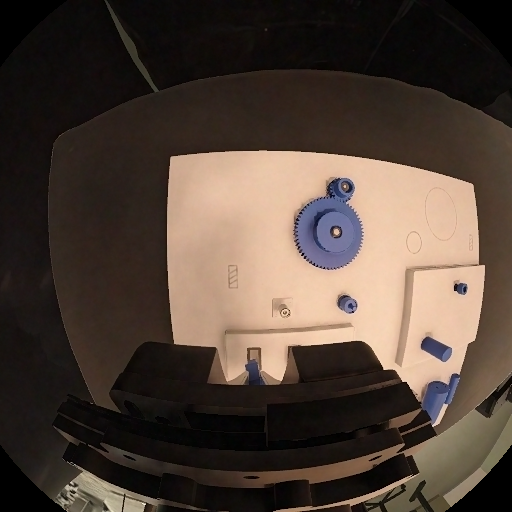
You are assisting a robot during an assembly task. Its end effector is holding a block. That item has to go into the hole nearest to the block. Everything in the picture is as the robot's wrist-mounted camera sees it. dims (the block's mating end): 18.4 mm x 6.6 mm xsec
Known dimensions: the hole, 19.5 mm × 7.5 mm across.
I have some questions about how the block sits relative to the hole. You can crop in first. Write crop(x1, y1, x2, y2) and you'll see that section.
crop(200, 310, 300, 410)
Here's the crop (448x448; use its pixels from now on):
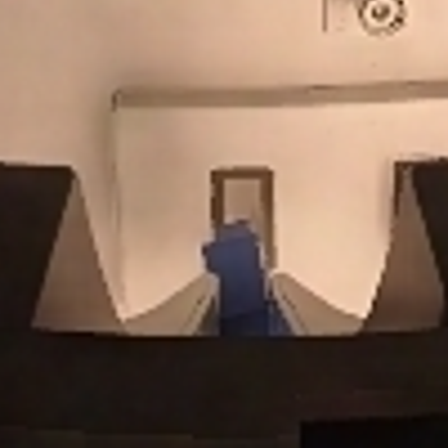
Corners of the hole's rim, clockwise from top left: (223, 179), (262, 178), (263, 262), (225, 262)
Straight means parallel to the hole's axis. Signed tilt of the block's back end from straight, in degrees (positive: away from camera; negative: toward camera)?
-4°
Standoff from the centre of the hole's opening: 20.1 mm
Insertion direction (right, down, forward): [-0.01, -0.03, 1.00]
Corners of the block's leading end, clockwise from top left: (212, 225), (249, 217), (274, 303), (238, 311)
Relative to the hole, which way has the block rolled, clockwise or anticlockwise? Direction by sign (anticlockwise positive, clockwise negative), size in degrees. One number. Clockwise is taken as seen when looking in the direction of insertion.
+13
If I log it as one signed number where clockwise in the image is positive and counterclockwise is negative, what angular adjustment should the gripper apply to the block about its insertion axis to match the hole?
13°
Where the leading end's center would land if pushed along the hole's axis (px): (243, 214)
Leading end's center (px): (244, 265)
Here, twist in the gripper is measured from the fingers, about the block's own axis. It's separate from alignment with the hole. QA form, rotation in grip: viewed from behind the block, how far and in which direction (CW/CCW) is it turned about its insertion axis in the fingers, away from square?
14° CCW
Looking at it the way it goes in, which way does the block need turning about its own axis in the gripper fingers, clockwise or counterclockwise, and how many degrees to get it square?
14° clockwise
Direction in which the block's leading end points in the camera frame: [-0.02, 0.04, 1.00]
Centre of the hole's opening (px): (243, 221)
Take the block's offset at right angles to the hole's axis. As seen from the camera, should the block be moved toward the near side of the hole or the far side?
far
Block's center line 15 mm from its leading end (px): (245, 305)
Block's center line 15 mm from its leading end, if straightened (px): (244, 310)
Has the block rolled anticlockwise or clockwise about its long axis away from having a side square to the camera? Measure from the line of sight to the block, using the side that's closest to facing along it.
Anticlockwise
